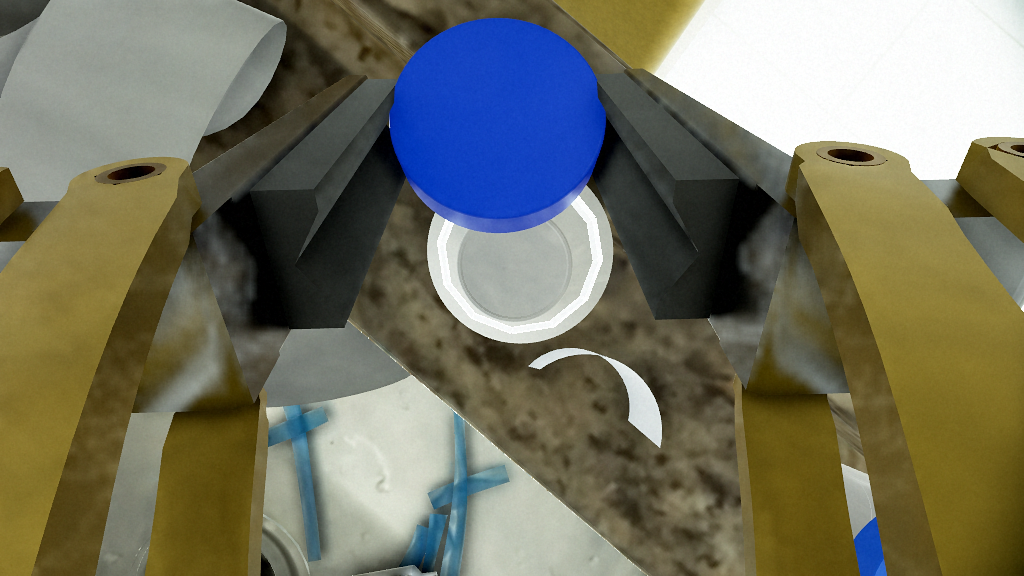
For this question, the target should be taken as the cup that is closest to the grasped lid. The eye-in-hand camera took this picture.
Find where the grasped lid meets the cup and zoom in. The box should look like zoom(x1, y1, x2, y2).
zoom(180, 0, 690, 510)
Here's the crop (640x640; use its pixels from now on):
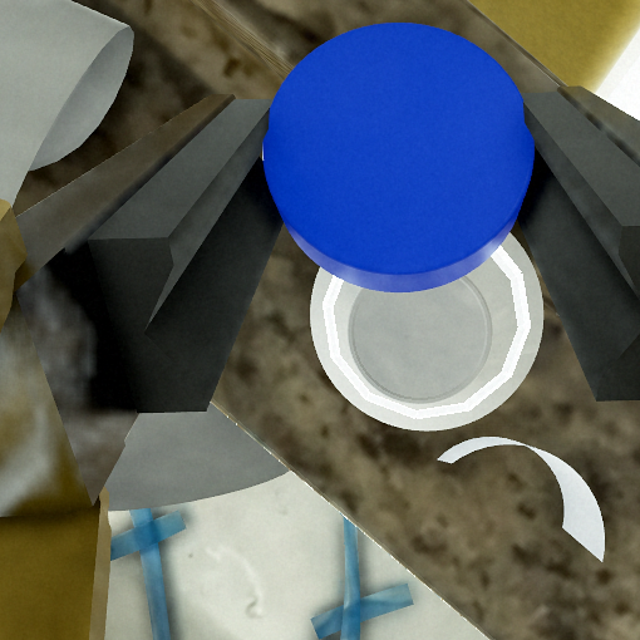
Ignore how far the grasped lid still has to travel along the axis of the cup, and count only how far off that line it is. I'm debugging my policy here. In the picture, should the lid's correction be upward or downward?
Downward
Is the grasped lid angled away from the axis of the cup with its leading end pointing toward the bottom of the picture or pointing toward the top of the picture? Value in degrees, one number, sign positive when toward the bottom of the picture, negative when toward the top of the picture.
9
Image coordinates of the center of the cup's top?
(427, 314)
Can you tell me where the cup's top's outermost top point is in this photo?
(426, 210)
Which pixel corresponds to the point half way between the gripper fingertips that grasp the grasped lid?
(398, 150)
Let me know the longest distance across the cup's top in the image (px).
209
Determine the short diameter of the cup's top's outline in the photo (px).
203
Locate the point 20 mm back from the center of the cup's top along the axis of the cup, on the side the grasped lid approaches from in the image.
(431, 303)
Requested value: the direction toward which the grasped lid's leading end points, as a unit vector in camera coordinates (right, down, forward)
[-0.01, 0.18, 0.98]
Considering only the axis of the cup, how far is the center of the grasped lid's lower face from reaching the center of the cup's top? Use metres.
Hard to tell from nearly end-on: about 0.002 to 0.016 m. A look from the side would help.
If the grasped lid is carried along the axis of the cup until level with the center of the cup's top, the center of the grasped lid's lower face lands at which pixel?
(399, 181)
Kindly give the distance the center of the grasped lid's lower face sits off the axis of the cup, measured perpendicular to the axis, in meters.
0.026
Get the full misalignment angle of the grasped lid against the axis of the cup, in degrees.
9
